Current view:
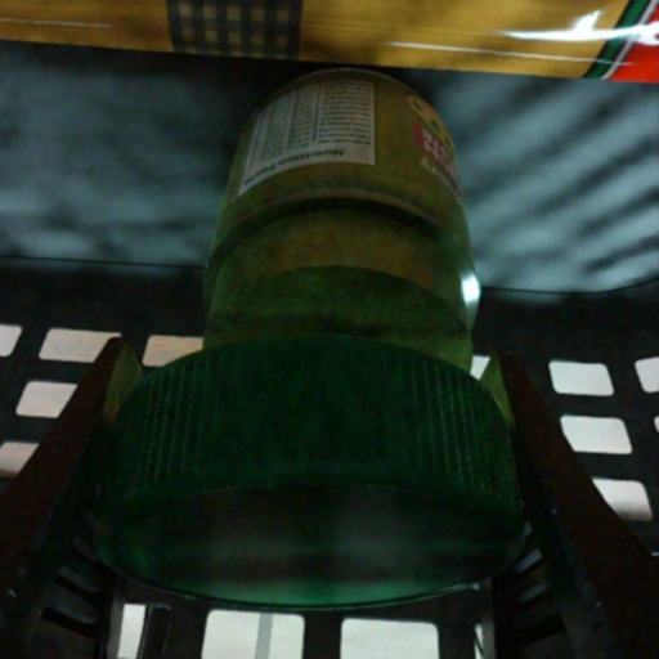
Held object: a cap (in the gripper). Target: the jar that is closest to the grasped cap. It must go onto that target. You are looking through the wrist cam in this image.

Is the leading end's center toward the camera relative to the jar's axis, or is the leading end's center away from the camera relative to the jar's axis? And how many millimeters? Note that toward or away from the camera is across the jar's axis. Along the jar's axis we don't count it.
11.4 mm toward
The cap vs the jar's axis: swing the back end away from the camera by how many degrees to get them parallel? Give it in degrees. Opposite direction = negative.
-5
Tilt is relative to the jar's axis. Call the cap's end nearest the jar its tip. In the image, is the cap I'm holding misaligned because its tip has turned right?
No
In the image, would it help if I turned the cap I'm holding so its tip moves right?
Yes
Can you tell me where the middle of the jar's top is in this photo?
(337, 367)
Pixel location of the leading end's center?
(312, 445)
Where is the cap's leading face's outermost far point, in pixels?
(309, 513)
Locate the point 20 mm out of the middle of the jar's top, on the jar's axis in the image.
(333, 445)
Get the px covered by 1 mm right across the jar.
4.5
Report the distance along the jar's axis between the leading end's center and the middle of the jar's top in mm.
27.3 mm
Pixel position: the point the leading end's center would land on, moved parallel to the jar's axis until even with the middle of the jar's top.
(320, 331)
